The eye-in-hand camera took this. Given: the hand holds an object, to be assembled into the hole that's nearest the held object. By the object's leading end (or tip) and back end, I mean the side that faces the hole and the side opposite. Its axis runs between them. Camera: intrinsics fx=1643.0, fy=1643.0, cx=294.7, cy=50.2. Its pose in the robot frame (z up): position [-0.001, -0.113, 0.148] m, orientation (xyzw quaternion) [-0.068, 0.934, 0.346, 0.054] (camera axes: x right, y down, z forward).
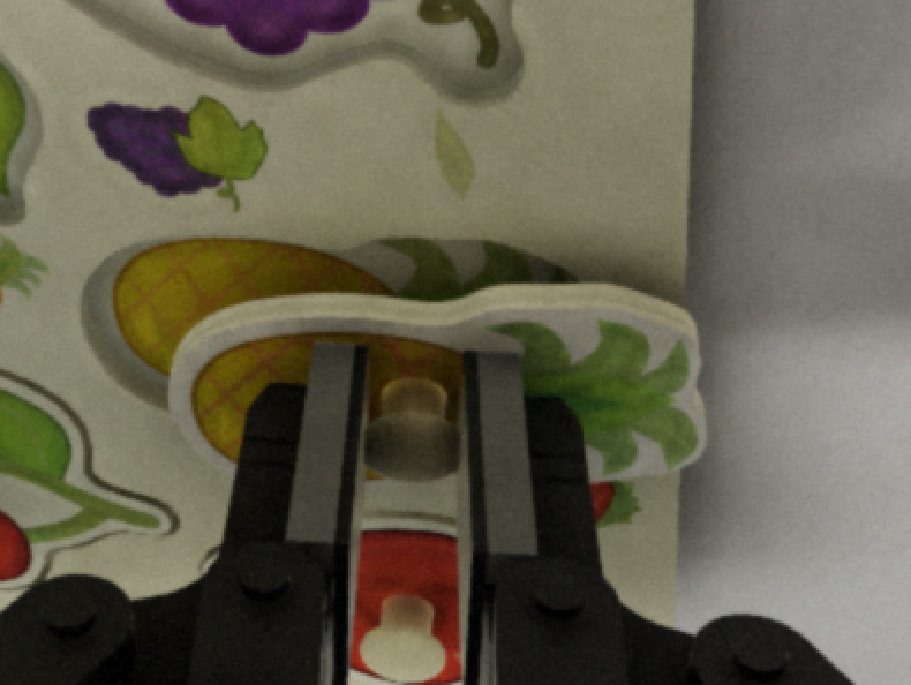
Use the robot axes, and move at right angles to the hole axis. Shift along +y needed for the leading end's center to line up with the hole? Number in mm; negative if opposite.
2.6
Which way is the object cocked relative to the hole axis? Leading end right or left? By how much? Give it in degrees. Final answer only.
Left, 4 deg
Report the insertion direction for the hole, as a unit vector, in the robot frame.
[0.00, 0.00, -1.00]
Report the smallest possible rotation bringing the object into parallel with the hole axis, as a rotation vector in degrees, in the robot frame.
[2, 4, 0]
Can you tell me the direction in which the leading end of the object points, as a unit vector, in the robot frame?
[0.07, -0.03, -1.00]
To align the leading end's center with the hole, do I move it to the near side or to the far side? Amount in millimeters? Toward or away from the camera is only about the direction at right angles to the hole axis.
Far side, 2.1 mm
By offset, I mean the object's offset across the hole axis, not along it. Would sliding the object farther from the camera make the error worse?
No
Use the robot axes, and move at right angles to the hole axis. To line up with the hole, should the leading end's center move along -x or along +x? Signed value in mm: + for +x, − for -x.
13.6
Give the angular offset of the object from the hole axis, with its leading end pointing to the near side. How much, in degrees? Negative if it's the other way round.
2
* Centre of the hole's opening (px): (333, 336)
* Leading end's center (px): (432, 386)
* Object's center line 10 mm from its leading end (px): (431, 452)
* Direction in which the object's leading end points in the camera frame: [0.08, -0.67, 0.74]
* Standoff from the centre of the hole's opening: 7.3 mm
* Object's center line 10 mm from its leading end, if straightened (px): (425, 450)
